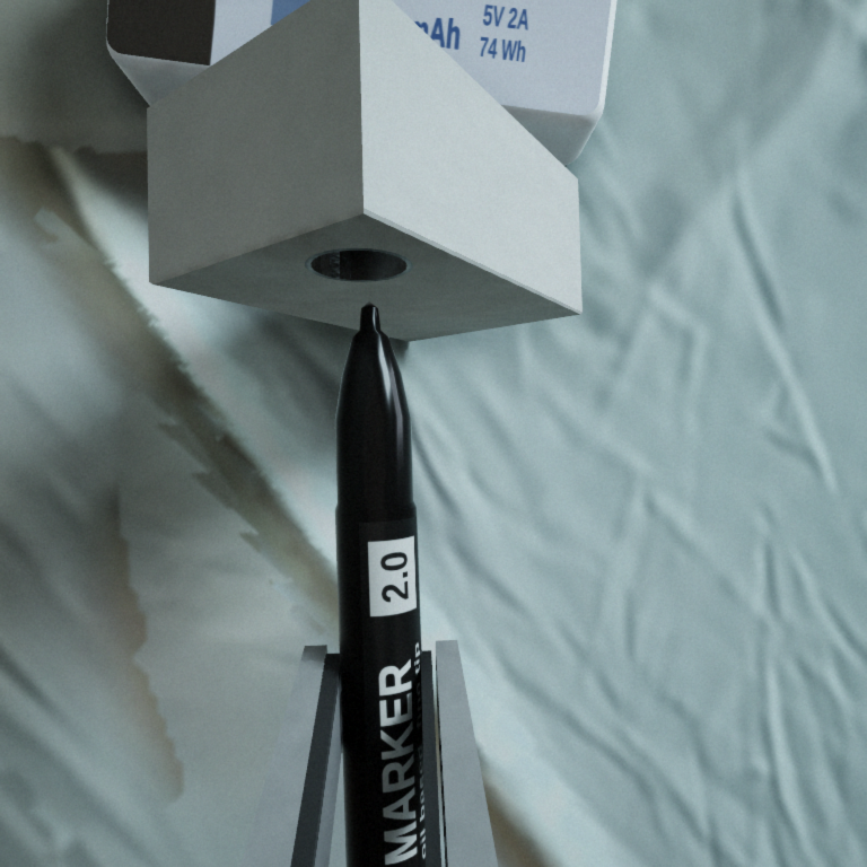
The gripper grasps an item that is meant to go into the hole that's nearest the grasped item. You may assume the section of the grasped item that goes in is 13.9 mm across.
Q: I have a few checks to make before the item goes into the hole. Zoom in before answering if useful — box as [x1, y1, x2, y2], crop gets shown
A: [210, 160, 590, 540]
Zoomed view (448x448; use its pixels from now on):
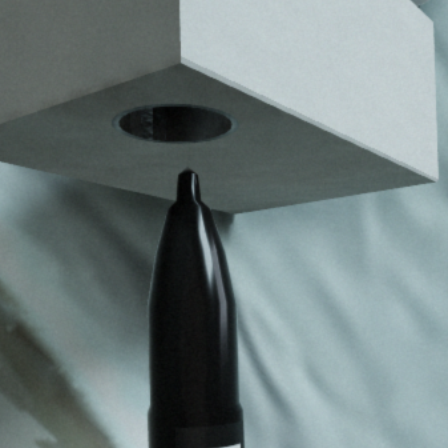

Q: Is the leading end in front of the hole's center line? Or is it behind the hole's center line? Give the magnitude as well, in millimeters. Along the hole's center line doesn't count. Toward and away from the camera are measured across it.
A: 1 mm behind
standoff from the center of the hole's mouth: 6 mm
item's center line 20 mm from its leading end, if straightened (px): [190, 294]
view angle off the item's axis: 76 degrees

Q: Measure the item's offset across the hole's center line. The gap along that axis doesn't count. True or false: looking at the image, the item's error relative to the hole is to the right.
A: True
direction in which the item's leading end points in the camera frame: [-0.03, -1.00, 0.02]
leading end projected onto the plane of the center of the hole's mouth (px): [186, 126]
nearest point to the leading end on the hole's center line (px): [176, 165]
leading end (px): [187, 166]
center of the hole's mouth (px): [175, 125]
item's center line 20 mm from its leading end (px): [191, 294]
